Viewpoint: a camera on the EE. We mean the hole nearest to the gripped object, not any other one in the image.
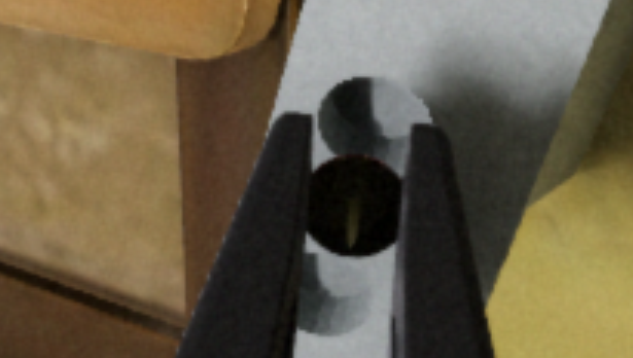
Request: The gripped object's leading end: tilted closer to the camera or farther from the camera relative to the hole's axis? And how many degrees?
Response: farther, 15°
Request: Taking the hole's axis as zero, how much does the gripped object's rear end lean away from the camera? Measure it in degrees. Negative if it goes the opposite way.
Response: -15
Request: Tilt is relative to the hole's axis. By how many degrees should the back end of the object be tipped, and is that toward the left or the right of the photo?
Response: 4°, toward the left.
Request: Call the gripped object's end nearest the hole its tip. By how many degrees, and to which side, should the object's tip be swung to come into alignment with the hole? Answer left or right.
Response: 4 degrees, right
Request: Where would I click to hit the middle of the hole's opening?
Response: [375, 125]
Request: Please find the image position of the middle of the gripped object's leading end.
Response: [355, 196]
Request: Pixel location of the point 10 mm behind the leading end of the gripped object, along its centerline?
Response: [351, 242]
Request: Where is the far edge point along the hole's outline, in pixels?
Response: [362, 170]
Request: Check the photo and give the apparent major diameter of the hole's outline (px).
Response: 118 px
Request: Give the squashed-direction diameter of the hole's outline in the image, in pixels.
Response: 94 px
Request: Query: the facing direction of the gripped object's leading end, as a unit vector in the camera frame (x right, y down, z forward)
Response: [0.06, -0.23, 0.97]
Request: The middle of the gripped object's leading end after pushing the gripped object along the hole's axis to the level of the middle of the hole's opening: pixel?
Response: [374, 128]
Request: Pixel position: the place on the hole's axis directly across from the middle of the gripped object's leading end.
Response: [356, 193]
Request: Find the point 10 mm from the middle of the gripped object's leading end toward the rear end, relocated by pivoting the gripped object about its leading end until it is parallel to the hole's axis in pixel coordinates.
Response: [336, 263]
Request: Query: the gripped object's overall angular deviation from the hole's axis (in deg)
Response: 16°
